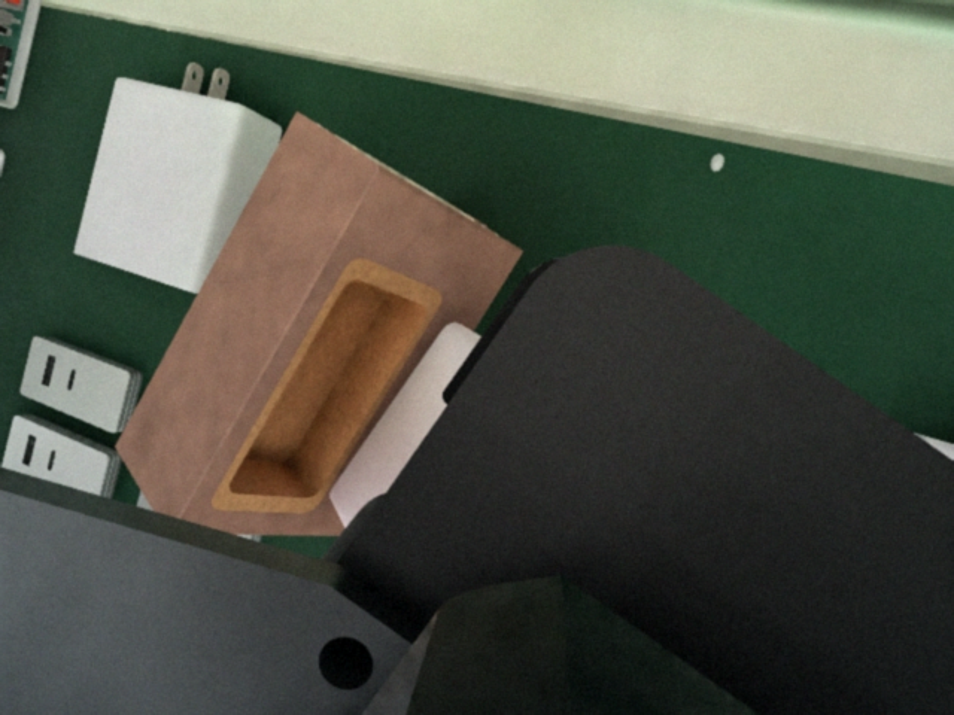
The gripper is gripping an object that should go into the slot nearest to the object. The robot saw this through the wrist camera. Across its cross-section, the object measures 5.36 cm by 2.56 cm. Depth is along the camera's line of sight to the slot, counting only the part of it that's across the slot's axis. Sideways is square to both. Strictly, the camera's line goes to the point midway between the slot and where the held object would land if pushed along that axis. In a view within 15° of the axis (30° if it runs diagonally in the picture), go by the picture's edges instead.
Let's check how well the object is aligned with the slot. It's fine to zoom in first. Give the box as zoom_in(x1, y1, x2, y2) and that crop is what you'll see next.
zoom_in(190, 220, 670, 700)
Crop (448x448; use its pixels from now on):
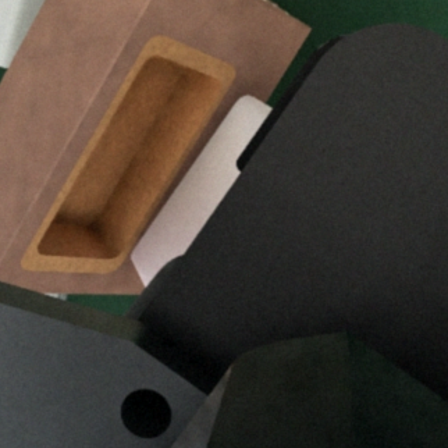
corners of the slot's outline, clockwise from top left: (149, 51), (225, 82), (117, 259), (32, 254)
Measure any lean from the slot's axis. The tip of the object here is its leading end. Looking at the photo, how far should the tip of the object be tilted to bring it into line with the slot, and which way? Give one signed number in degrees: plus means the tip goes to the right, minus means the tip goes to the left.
-6°
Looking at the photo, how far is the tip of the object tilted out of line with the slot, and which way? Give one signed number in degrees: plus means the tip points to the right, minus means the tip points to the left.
6°
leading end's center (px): (220, 193)
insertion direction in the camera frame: [-0.63, -0.51, 0.58]
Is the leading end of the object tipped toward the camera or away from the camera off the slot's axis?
away
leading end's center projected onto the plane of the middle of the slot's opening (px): (208, 182)
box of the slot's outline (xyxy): [32, 51, 225, 259]
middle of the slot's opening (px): (132, 165)
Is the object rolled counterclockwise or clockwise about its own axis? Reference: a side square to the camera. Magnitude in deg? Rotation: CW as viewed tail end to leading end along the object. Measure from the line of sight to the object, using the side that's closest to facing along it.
counterclockwise, 22 degrees
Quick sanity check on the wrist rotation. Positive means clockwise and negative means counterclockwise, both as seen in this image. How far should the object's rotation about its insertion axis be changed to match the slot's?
-4°
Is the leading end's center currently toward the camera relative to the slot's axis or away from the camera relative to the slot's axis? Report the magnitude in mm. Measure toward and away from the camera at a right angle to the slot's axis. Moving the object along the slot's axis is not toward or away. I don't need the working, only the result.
away, 26.5 mm
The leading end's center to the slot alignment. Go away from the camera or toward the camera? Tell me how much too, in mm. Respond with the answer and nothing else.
toward, 26.5 mm
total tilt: 16 degrees
